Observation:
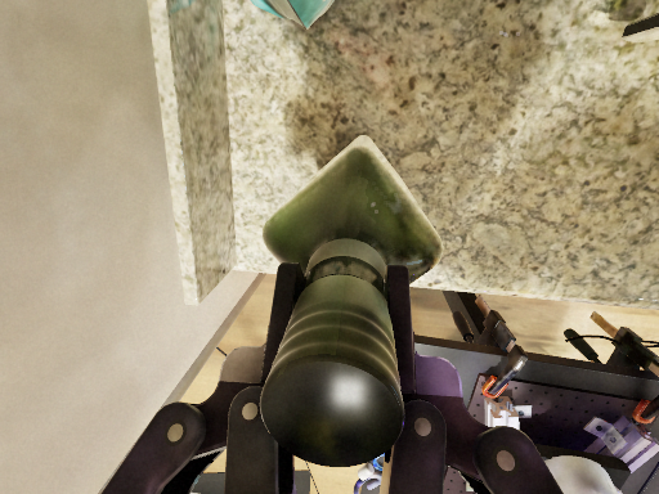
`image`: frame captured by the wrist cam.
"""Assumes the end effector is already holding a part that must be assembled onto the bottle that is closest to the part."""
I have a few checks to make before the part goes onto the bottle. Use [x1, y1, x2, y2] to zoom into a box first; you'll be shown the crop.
[210, 200, 480, 470]
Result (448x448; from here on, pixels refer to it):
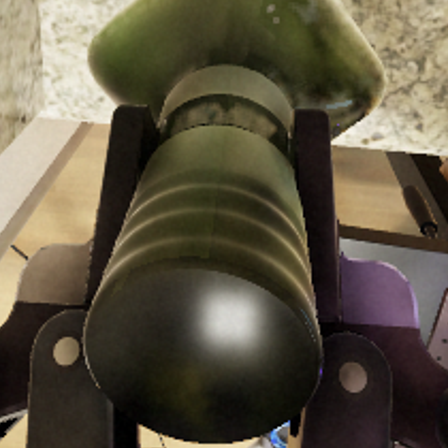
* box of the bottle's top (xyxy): [149, 122, 291, 246]
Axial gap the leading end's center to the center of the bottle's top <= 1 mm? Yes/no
yes
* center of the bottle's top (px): [218, 187]
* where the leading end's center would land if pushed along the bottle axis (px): [219, 195]
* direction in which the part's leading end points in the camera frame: [0.10, -0.34, 0.94]
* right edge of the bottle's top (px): [290, 197]
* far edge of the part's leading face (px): [210, 262]
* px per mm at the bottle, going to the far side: 4.5
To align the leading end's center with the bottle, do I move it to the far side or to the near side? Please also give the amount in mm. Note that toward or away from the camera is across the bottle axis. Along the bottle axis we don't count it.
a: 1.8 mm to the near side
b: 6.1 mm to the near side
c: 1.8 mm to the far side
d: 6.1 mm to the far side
a
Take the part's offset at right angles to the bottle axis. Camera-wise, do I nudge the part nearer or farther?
nearer
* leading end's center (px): [219, 197]
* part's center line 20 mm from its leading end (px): [210, 267]
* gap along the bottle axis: 0.7 mm
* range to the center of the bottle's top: 10.4 cm
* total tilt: 0.7°
